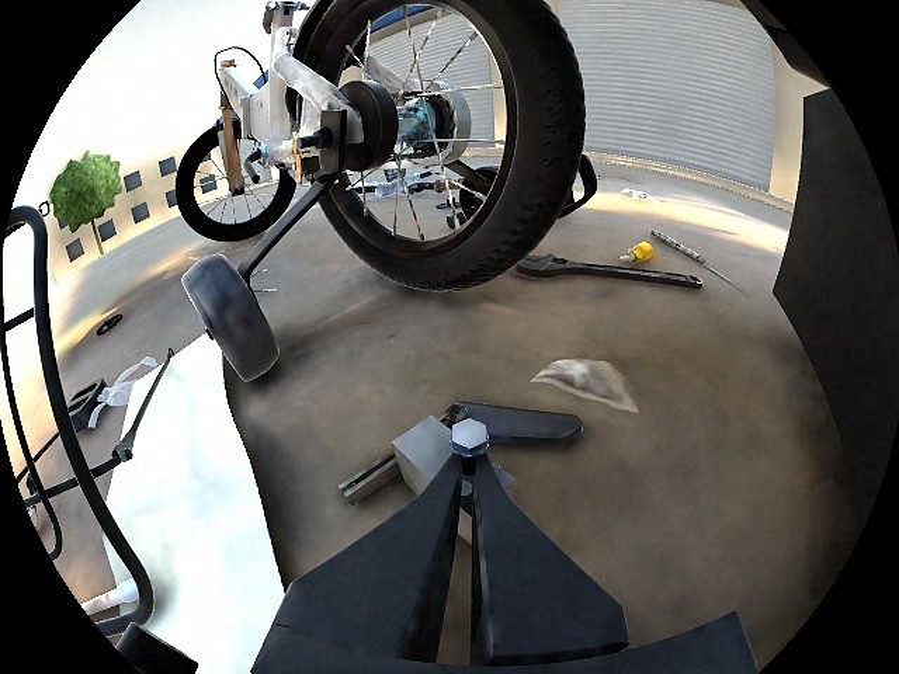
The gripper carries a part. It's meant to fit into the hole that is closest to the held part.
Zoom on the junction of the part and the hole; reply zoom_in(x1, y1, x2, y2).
zoom_in(400, 360, 550, 510)
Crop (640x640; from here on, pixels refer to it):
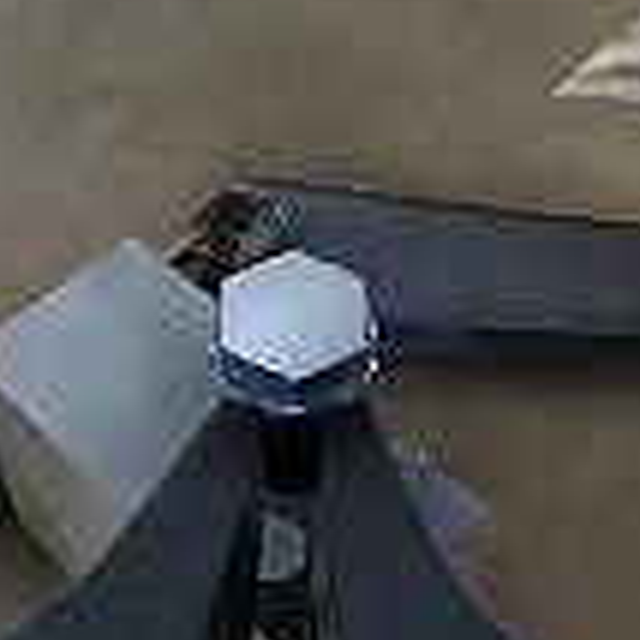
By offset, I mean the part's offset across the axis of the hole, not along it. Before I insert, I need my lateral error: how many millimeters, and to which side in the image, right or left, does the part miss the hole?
2.2 mm, right
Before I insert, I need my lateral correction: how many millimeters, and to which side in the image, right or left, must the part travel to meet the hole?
2.2 mm, left
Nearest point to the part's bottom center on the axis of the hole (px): [264, 485]
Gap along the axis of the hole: 11.1 mm
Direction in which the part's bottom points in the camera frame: [0.03, 0.81, 0.59]
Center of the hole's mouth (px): [269, 547]
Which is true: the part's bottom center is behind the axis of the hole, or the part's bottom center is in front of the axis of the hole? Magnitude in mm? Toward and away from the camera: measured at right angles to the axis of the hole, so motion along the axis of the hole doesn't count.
1.7 mm behind
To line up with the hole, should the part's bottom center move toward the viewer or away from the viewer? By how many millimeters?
1.7 mm toward
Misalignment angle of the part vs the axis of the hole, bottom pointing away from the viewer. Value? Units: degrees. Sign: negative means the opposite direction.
2
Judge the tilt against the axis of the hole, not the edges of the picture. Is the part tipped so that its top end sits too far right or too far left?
right
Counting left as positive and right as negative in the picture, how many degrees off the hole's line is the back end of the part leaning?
-2°
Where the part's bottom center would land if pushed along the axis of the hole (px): [293, 530]
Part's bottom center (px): [290, 466]
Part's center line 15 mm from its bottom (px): [293, 365]
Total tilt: 3°
